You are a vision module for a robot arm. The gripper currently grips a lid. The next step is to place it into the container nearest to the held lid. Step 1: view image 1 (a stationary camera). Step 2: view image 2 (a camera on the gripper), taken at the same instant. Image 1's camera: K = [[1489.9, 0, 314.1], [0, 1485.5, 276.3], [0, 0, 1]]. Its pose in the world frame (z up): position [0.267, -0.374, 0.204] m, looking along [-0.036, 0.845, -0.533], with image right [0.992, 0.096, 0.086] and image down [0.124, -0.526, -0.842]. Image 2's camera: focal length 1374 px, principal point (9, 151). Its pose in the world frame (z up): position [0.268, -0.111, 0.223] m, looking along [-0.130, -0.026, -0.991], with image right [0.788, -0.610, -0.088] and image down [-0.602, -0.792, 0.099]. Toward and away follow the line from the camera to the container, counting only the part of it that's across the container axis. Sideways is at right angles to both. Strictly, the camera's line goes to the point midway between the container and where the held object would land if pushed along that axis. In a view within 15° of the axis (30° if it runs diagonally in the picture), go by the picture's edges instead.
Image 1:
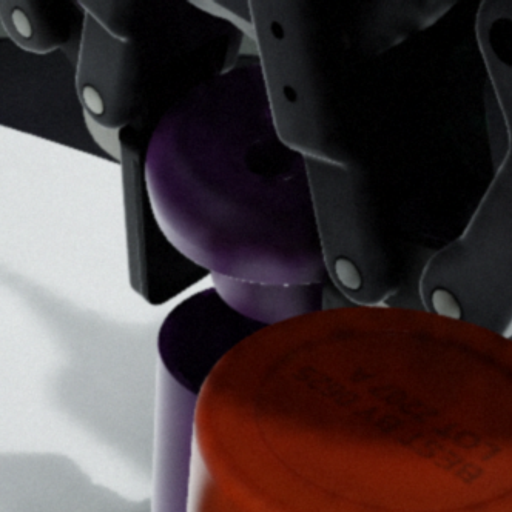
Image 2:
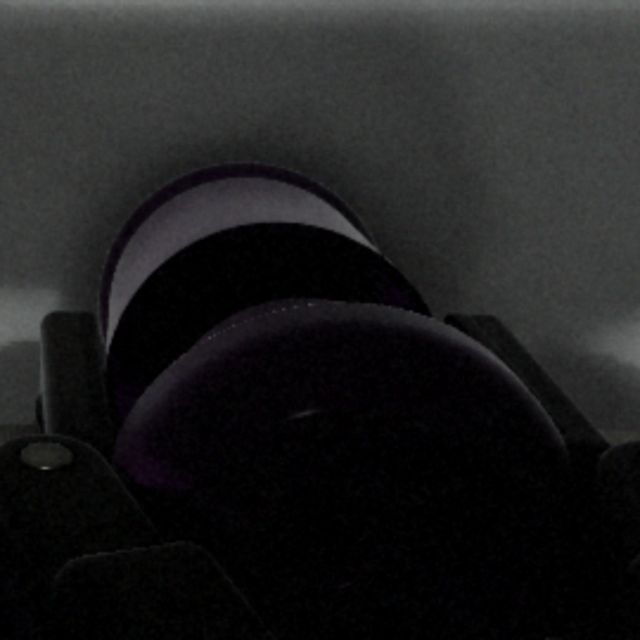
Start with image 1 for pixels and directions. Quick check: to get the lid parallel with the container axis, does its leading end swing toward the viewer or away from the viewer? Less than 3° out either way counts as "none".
toward

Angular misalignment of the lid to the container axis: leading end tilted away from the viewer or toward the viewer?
away

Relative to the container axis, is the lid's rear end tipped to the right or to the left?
left

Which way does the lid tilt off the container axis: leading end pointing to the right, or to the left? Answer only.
right

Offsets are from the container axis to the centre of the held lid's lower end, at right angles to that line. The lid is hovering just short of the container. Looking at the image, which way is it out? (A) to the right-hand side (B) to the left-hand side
A
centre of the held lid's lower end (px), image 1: (295, 264)
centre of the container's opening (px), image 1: (279, 343)
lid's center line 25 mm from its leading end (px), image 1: (289, 152)
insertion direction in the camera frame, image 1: [-0.09, 0.84, 0.53]
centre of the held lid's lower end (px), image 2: (294, 414)
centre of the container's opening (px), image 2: (275, 391)
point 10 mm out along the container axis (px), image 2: (284, 414)
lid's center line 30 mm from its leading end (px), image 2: (352, 582)
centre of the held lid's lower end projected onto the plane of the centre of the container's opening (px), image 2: (279, 377)
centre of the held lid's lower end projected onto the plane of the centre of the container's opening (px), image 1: (288, 340)

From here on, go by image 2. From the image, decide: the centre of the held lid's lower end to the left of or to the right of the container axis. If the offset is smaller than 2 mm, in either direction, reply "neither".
neither

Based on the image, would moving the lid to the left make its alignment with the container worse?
No
